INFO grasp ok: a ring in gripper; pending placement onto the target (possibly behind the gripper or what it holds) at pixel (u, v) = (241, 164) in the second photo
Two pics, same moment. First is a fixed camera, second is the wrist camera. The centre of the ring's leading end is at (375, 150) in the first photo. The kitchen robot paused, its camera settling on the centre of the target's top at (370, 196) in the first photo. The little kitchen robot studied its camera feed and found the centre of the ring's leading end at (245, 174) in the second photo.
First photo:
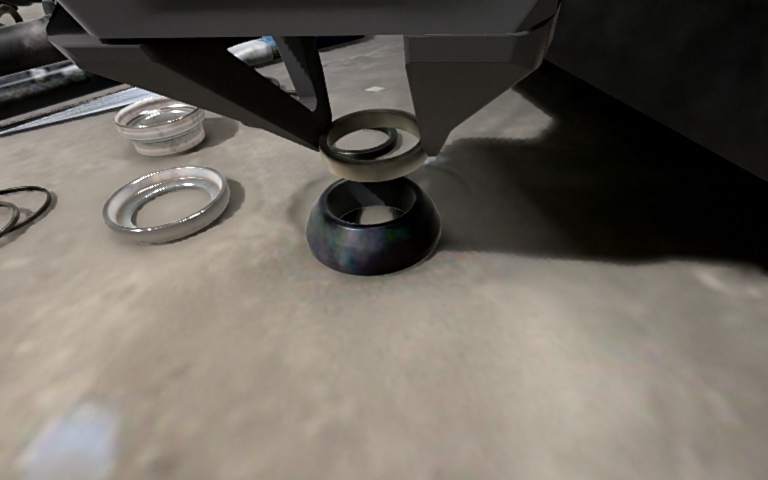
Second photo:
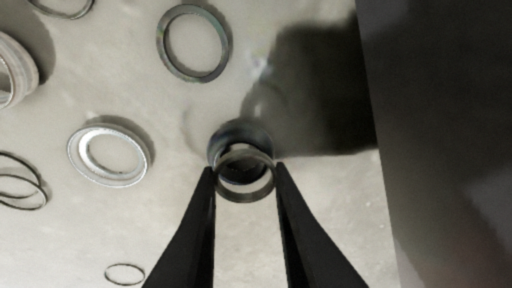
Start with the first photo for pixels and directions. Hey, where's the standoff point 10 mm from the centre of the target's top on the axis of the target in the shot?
(368, 171)
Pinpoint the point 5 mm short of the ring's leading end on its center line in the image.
(374, 136)
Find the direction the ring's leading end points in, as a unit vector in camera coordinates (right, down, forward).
[0.08, 0.73, 0.68]
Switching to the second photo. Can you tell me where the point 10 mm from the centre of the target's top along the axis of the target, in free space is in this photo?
(241, 173)
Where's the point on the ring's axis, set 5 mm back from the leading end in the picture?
(245, 180)
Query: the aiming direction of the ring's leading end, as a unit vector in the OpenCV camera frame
[-0.09, -0.52, 0.85]
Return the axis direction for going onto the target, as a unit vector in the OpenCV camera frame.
[-0.09, -0.46, 0.88]
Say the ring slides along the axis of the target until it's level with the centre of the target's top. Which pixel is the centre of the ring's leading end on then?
(244, 159)
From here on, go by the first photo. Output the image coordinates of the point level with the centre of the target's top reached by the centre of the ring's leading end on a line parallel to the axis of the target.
(378, 191)
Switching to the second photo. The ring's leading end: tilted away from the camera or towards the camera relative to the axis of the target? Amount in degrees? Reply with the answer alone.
4 deg towards
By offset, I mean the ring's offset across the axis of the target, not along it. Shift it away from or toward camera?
Away
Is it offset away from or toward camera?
Toward
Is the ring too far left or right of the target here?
right
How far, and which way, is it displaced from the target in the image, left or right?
2 mm right
